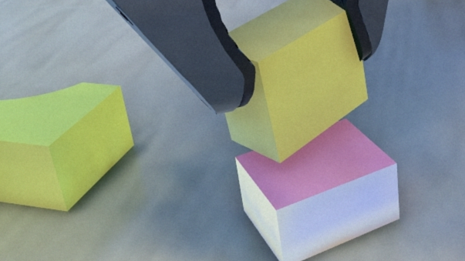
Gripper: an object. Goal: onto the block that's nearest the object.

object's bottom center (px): [301, 118]
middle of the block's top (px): [314, 159]
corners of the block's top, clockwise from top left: [234, 156], [346, 118], [397, 163], [275, 210]
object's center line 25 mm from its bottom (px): [284, 27]
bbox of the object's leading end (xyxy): [231, 81, 367, 163]
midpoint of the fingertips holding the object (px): [290, 94]
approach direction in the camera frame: [0.06, 0.91, 0.42]
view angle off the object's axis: 57.1 deg
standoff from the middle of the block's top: 3.6 mm
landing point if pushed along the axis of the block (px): [302, 131]

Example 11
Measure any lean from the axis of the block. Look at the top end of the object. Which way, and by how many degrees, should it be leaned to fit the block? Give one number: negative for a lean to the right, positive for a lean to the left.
-3.6°

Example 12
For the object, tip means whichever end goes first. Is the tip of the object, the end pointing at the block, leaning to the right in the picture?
Yes

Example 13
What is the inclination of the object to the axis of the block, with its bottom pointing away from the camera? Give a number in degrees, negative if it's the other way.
2.5

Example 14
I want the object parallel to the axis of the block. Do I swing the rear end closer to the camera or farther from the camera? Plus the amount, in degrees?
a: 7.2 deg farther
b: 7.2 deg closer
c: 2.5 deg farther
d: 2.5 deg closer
c

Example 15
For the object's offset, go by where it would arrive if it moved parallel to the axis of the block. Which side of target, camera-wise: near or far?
Far.

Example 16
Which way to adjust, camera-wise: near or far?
Near.

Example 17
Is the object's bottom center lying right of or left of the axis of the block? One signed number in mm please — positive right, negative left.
-1.9

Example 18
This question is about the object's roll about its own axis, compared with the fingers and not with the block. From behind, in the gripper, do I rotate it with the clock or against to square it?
with

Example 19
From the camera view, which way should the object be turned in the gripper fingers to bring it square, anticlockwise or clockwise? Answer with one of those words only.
clockwise

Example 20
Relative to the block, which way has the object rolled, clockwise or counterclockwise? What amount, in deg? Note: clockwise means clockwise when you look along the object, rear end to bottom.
counterclockwise, 19.3 deg

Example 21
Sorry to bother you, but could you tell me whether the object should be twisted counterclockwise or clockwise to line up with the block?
Clockwise
